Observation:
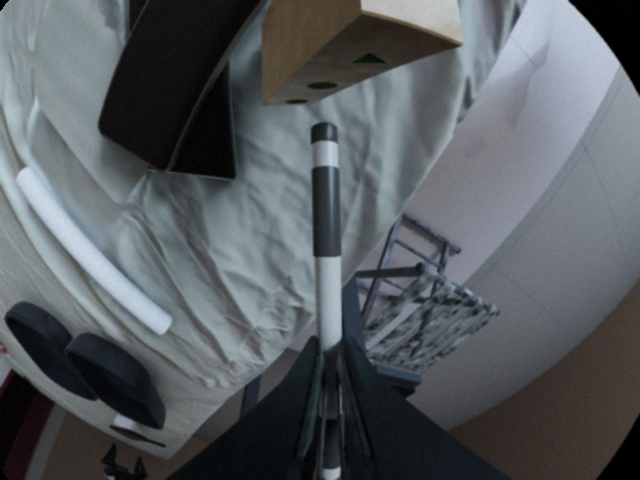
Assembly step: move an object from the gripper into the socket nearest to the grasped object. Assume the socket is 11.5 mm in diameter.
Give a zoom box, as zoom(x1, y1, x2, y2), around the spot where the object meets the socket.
zoom(220, 70, 420, 270)
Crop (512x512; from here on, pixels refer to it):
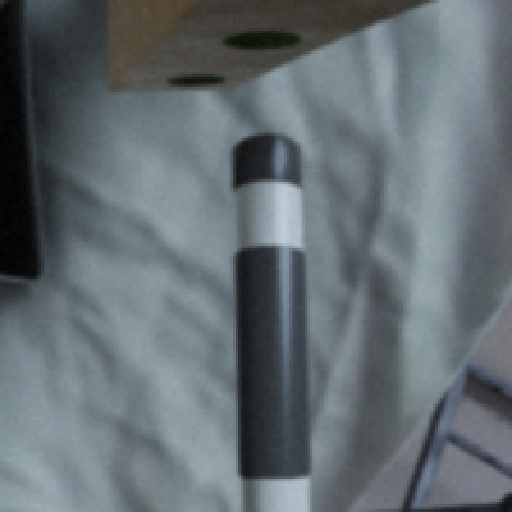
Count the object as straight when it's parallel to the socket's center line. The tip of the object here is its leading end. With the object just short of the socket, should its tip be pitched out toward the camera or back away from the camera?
Out toward the camera
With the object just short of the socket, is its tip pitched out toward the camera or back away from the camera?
Back away from the camera
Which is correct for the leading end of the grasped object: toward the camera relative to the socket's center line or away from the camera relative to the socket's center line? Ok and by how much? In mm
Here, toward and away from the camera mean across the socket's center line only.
Away, 0.6 mm
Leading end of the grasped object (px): (266, 144)
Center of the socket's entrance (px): (261, 40)
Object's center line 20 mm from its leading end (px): (269, 279)
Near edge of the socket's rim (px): (261, 31)
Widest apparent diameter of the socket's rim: 79 px
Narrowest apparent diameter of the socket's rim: 18 px
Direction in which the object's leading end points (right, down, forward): [-0.02, -1.00, -0.01]
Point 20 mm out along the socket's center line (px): (266, 175)
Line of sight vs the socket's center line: 77°
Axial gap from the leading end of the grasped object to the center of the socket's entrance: 15.5 mm
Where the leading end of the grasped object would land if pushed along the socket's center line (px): (262, 41)
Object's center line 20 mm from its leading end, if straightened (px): (270, 281)
